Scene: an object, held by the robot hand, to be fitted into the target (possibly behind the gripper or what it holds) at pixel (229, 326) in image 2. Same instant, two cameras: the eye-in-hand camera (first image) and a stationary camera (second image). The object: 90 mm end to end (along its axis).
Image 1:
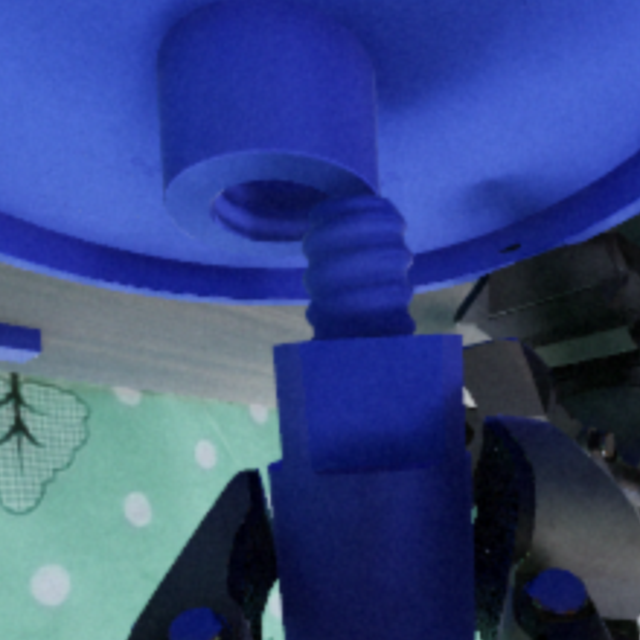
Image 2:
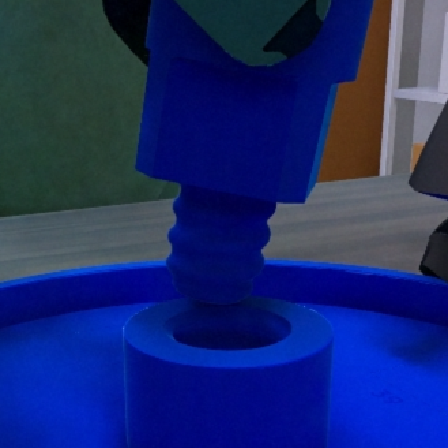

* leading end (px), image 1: (353, 208)
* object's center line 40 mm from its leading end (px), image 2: (243, 110)
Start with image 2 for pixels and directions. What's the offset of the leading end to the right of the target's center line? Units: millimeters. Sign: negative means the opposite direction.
-4
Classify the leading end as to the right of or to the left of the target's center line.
left
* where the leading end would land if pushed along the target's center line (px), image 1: (353, 197)
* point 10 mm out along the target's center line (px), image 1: (279, 264)
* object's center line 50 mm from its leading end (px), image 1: (368, 461)
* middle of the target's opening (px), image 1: (276, 215)
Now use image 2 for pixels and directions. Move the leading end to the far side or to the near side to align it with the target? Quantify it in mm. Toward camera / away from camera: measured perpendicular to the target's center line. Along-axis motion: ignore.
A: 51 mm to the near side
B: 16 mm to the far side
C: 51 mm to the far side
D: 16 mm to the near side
D
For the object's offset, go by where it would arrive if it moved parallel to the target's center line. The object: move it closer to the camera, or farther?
Closer
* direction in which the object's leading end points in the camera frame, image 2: [-0.14, 0.91, 0.38]
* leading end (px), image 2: (210, 292)
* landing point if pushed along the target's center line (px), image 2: (210, 301)
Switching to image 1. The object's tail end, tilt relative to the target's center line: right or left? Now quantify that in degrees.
right, 2°
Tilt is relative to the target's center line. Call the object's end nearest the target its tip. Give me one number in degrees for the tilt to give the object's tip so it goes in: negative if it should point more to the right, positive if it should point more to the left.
-2°
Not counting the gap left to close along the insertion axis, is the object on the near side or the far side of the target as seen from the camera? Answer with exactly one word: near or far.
near
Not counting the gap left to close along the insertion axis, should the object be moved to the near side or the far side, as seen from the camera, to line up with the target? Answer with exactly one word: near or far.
far
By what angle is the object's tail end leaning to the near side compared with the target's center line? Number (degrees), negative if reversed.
-10
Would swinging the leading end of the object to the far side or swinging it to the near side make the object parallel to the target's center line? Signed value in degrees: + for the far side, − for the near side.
10
